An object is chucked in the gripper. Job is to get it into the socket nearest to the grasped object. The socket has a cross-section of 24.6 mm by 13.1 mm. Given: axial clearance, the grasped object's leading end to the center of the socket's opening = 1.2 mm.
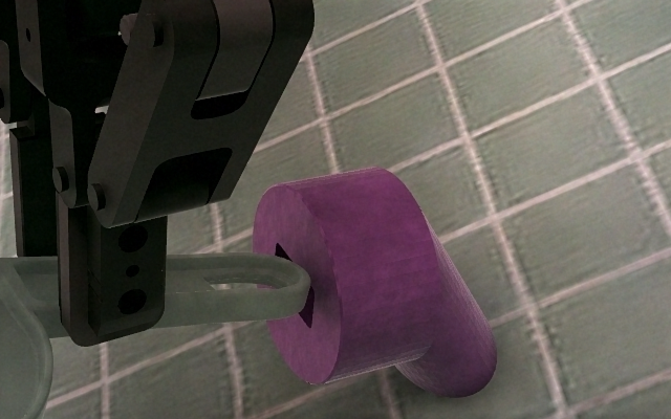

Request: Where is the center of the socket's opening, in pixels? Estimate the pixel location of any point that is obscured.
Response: [293, 285]
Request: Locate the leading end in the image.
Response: [303, 283]
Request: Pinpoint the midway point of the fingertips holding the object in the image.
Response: [88, 269]
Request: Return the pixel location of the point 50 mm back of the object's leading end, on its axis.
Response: [132, 293]
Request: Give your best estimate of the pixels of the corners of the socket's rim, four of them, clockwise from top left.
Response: [276, 240], [315, 291], [311, 331], [272, 278]
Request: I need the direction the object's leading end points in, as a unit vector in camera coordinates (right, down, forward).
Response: [0.79, -0.01, 0.61]
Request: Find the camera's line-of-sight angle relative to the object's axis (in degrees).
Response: 54°
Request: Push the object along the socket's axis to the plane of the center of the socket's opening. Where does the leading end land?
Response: [307, 282]
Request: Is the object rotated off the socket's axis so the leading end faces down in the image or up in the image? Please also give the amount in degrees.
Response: down, 7°
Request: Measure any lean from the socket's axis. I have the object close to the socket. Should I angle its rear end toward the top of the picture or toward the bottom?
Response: Bottom
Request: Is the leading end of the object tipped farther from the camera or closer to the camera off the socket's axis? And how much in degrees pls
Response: farther, 13°
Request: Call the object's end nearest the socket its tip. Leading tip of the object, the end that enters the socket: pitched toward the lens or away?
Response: Away
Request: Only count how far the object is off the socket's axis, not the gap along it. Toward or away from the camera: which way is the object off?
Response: Toward the camera
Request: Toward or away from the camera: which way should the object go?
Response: Away from the camera
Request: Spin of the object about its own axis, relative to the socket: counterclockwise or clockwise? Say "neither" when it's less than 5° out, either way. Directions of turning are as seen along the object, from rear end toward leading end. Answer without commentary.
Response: neither
